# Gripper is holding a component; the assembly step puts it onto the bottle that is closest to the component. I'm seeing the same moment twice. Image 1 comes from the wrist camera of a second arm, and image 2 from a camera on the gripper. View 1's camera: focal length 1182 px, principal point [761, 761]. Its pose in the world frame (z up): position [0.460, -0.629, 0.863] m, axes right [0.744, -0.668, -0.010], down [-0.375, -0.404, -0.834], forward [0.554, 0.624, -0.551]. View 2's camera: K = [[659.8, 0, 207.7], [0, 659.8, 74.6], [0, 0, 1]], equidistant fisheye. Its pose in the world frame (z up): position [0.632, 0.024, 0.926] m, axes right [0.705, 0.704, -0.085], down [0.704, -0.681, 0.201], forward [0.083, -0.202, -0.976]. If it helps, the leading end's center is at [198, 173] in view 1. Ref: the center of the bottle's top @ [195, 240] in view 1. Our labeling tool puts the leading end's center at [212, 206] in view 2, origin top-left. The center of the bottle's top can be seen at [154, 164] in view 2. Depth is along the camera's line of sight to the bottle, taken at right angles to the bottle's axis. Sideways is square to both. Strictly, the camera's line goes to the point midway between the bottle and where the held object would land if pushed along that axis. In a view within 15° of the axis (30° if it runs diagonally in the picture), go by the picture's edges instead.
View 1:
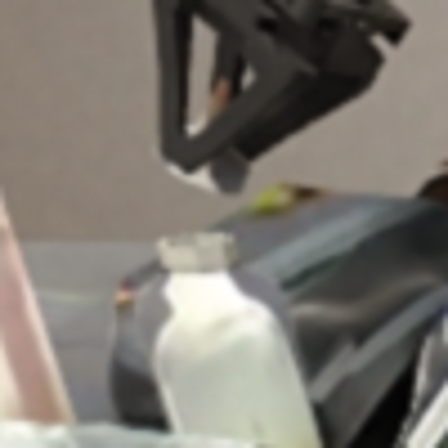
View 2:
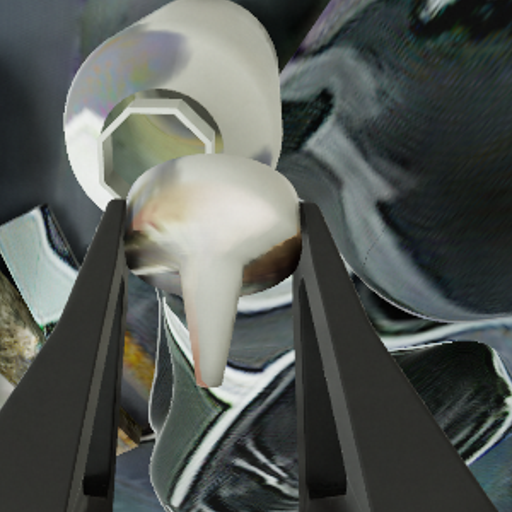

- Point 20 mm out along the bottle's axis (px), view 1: [182, 191]
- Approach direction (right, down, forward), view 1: [0.01, 0.83, 0.55]
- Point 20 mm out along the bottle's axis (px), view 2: [139, 193]
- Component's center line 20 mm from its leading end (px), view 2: [211, 286]
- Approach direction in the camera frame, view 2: [0.09, -0.20, 0.98]
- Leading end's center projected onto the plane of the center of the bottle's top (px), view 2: [220, 168]
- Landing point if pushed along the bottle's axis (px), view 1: [213, 233]
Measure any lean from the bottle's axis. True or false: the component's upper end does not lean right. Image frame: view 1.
false
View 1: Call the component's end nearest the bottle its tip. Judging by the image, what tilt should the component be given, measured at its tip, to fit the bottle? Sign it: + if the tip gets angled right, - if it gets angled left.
28.6°
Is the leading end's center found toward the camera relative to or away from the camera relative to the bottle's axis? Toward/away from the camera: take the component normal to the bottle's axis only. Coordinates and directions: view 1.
Away
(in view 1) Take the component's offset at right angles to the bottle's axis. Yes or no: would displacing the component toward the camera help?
Yes
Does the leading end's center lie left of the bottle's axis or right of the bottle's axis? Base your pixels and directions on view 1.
Right
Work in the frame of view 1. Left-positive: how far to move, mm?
8 mm
